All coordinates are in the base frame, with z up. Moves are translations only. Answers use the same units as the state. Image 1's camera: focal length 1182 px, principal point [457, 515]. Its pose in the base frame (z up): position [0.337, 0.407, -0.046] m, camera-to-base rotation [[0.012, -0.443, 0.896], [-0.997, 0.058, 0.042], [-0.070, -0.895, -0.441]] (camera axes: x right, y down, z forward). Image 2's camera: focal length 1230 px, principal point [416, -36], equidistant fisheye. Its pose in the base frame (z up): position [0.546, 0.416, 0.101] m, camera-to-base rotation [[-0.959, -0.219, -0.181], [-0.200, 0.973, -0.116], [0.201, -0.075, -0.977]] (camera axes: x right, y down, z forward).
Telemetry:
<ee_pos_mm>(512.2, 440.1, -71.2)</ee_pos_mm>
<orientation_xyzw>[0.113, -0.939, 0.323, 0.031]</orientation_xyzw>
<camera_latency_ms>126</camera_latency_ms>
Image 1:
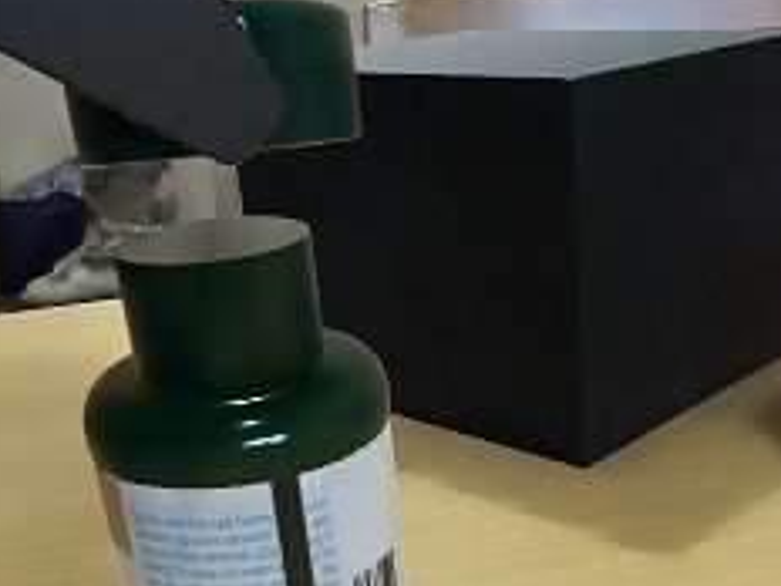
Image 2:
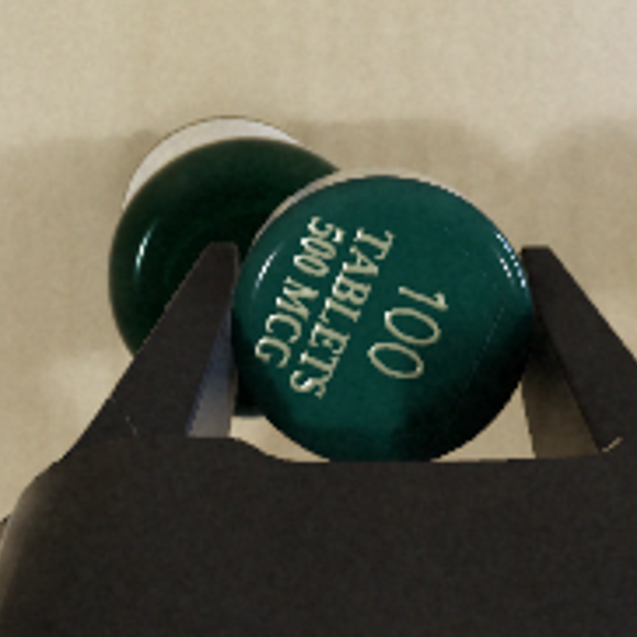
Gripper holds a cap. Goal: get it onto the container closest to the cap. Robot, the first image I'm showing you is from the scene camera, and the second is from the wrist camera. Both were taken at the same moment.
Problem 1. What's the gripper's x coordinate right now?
512.2
